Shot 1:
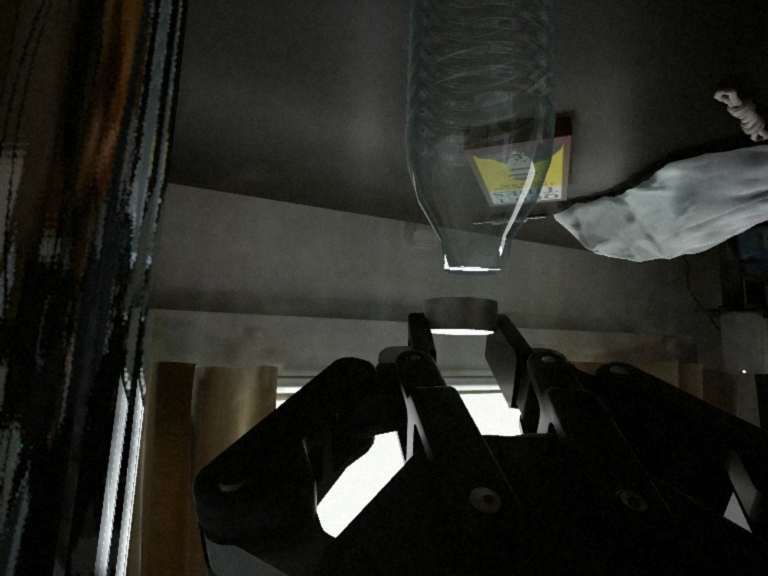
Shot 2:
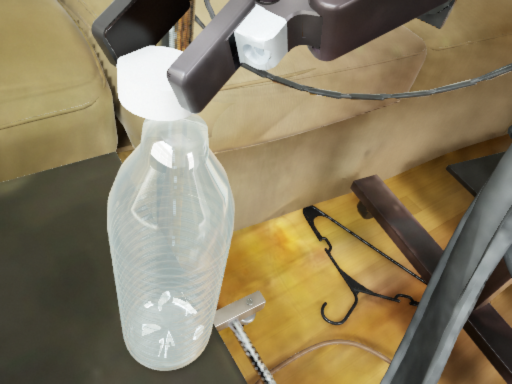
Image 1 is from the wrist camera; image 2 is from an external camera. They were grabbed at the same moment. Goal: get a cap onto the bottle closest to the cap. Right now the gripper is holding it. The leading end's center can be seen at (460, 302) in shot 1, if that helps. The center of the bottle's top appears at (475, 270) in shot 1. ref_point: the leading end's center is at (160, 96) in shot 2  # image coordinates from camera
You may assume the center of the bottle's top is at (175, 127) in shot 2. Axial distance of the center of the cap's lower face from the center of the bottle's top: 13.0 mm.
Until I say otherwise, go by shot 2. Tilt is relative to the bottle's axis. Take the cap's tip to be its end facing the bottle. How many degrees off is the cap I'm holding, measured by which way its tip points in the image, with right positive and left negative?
-1.7°

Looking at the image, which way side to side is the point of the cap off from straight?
Left

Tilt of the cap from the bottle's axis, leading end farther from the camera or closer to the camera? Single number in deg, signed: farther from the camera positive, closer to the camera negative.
-2.2

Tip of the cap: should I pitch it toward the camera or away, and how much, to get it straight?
Away, 2.2°

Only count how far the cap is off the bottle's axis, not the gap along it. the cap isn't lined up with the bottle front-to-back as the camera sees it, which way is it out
back, away from the camera

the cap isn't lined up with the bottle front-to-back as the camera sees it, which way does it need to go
forward, toward the camera

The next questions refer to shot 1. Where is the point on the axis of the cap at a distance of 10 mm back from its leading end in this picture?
(459, 327)

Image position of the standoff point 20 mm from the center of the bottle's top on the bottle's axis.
(475, 320)

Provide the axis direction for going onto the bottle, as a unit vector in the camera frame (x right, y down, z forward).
[0.04, -0.99, 0.13]

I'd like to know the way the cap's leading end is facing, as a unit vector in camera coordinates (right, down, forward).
[0.04, -0.98, 0.18]

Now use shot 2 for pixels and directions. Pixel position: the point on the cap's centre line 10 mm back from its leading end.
(161, 72)

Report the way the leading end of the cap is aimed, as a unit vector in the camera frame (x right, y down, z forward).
[-0.20, 0.69, 0.69]

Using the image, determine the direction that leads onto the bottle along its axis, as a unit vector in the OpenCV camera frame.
[-0.17, 0.66, 0.73]

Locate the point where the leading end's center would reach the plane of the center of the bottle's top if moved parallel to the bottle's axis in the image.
(160, 124)

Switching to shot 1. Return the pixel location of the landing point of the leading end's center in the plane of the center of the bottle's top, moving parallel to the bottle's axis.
(460, 271)
